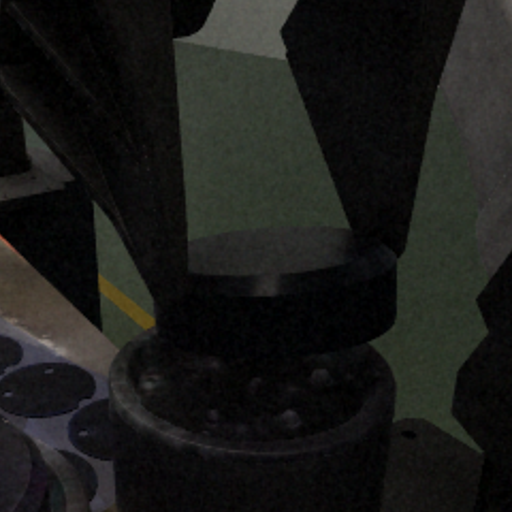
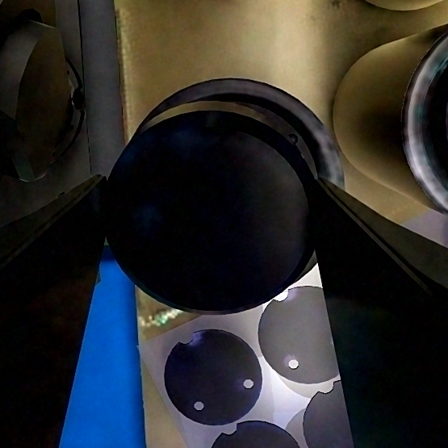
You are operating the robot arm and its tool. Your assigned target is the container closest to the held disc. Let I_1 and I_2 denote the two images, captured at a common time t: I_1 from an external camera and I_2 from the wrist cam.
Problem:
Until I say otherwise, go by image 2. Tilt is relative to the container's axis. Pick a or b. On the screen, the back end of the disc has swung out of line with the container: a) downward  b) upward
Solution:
a

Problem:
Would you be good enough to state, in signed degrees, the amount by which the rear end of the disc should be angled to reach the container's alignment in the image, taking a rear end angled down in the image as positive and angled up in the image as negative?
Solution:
-10°

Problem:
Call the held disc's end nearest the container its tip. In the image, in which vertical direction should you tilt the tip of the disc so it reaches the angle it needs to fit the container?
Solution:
Down

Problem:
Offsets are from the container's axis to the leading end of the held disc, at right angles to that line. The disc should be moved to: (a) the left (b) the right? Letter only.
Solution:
b

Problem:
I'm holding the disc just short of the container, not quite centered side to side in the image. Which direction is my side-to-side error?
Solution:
Leftward.
